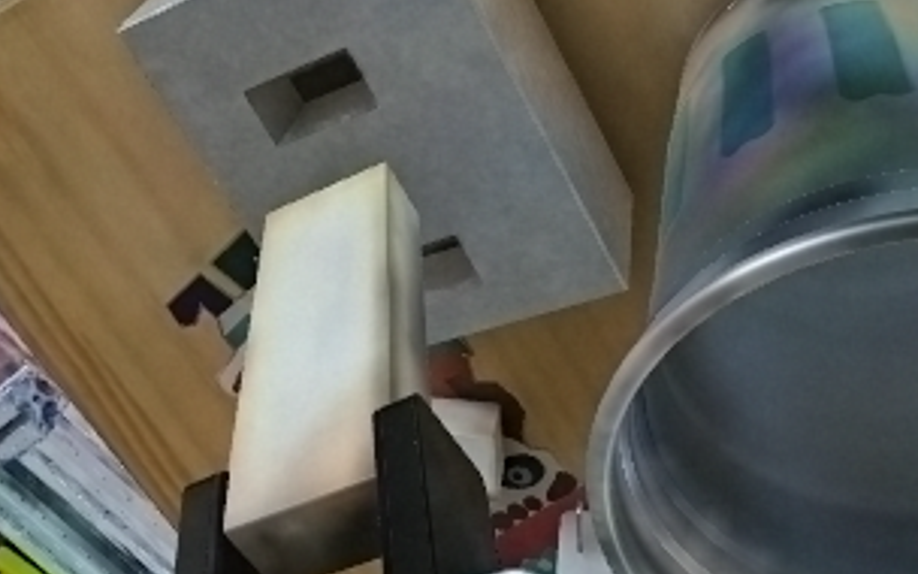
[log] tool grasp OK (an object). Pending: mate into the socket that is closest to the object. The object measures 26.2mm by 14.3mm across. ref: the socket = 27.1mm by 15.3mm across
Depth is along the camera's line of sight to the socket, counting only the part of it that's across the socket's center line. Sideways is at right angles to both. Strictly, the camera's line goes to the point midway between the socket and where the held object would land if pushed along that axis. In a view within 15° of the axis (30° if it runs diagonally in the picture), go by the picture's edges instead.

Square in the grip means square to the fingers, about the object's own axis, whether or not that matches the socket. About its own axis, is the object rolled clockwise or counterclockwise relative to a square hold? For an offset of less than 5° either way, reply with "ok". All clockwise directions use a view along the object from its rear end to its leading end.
ok

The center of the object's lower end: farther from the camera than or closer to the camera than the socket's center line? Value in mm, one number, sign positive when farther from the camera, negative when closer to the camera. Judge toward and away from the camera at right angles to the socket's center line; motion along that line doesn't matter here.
+1

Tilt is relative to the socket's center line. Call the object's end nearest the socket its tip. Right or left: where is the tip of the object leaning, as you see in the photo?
left

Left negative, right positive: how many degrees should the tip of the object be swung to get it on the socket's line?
12°

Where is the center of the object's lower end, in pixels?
x=342, y=214

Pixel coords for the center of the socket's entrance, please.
x=310, y=99

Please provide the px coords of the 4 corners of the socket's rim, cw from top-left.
x=242, y=91, x=346, y=46, x=381, y=106, x=277, y=148

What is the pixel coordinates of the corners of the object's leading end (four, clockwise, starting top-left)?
x=265, y=213, x=385, y=159, x=420, y=216, x=301, y=266

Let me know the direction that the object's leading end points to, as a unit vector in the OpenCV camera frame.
[0.03, -0.49, 0.87]

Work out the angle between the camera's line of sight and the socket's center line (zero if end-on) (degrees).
32°

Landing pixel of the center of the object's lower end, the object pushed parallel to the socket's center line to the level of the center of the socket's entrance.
x=377, y=139

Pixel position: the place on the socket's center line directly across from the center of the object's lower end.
x=267, y=170

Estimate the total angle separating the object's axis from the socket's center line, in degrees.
13°
